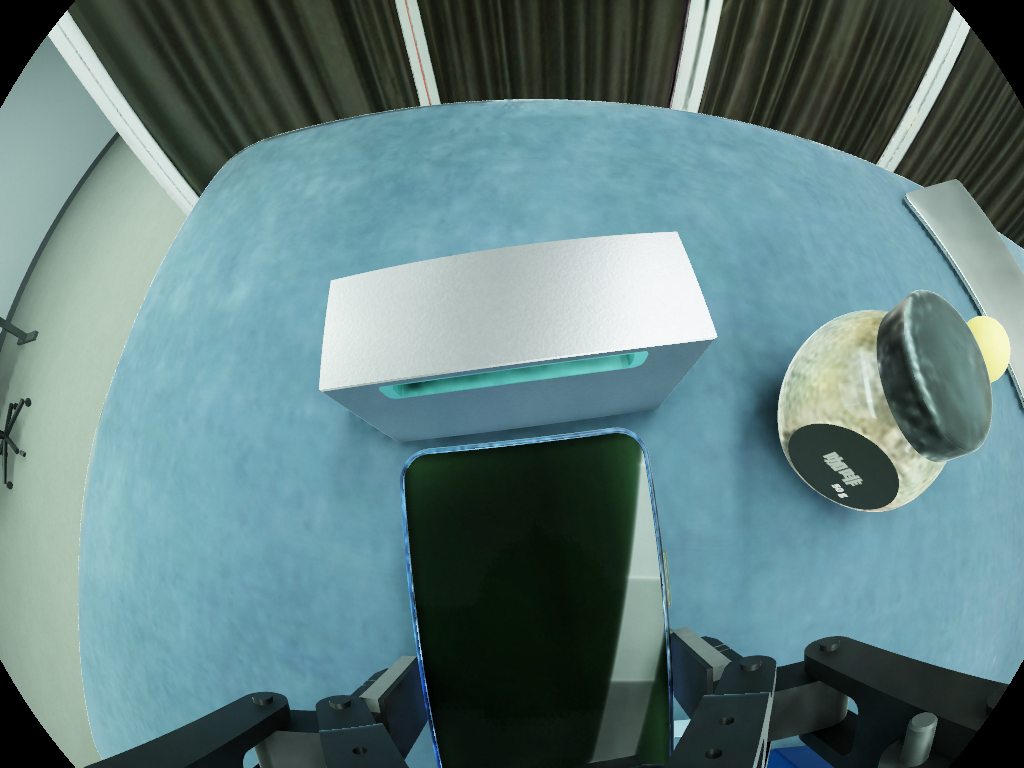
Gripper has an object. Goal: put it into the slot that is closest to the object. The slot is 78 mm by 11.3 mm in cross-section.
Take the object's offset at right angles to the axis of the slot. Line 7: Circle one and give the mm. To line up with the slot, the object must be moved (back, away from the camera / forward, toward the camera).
Forward, toward the camera, 2.0 mm
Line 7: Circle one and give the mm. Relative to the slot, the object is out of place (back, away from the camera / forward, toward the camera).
Back, away from the camera, 2.0 mm
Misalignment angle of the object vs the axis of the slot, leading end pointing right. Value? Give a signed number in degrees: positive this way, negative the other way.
0
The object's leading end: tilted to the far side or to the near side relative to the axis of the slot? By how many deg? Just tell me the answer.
2 degrees to the near side
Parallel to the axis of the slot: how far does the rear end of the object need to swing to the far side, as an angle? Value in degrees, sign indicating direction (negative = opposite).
-2
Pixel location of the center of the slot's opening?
(513, 376)
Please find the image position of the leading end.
(519, 440)
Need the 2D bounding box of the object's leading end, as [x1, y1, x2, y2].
[410, 423, 628, 453]
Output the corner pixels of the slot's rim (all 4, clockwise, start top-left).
(390, 386), (636, 353), (629, 367), (401, 397)
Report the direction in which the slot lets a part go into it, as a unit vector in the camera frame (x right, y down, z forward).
[-0.11, -0.93, 0.36]
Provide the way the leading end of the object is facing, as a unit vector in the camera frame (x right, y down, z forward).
[-0.10, -0.94, 0.33]
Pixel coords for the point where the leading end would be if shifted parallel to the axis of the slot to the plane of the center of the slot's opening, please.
(512, 378)
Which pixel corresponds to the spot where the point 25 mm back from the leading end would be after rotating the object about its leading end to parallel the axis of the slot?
(529, 522)
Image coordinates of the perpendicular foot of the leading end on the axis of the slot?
(520, 438)
